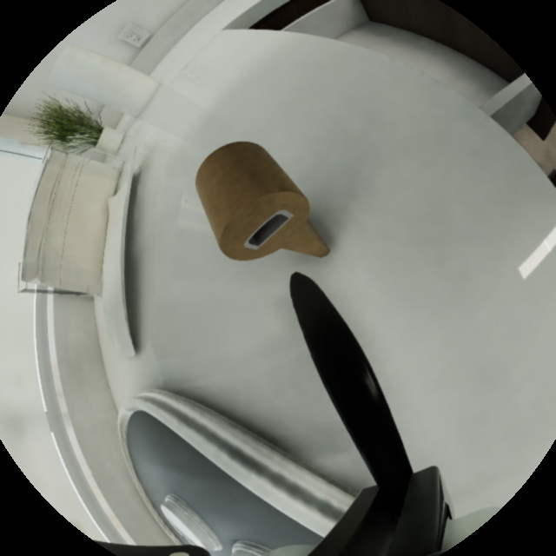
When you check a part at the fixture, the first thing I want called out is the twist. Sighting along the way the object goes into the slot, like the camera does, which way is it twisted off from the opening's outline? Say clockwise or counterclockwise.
clockwise

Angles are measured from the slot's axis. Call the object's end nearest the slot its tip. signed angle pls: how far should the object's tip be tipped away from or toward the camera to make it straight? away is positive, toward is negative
-1.5°

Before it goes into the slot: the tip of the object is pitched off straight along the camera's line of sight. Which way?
Away from the lens

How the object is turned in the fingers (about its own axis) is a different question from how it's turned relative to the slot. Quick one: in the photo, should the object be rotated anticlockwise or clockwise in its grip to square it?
It should be rotated anticlockwise in its grip.

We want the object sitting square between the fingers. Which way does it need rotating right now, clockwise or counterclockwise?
It needs rotating counterclockwise, by 13.3°.

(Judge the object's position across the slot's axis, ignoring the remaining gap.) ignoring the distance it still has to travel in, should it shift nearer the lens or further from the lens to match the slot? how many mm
nearer the lens, 8.1 mm

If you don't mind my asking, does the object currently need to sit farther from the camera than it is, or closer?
closer

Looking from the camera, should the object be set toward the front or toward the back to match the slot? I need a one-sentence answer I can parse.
It should be set toward the front.
